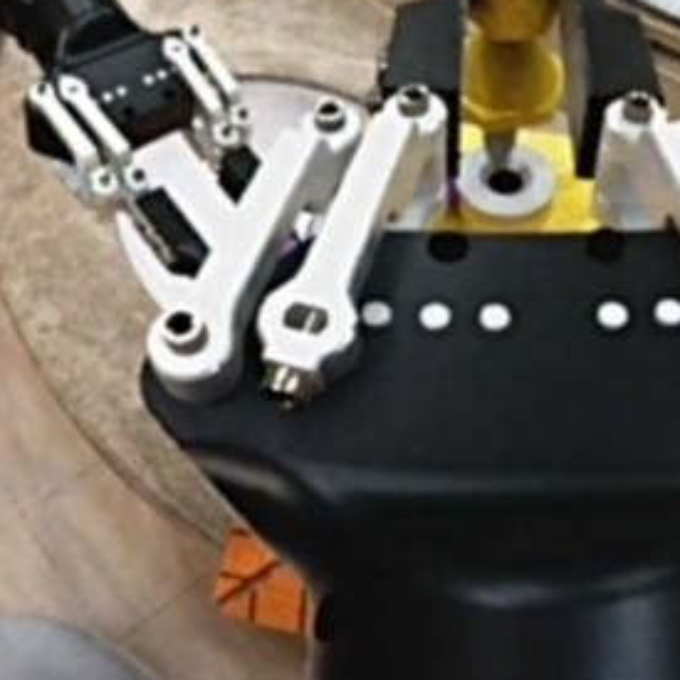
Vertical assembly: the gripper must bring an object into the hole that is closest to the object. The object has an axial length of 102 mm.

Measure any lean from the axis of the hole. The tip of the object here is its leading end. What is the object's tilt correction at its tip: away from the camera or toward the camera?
The tip needs 4° toward the camera.

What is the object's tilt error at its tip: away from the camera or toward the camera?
The tip is off by 4° away from the camera.
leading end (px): (497, 166)
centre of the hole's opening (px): (506, 176)
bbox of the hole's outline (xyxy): [481, 158, 531, 194]
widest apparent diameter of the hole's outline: 50 px
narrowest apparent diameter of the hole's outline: 36 px
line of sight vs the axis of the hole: 42°
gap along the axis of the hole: 4 mm
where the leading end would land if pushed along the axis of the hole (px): (496, 174)
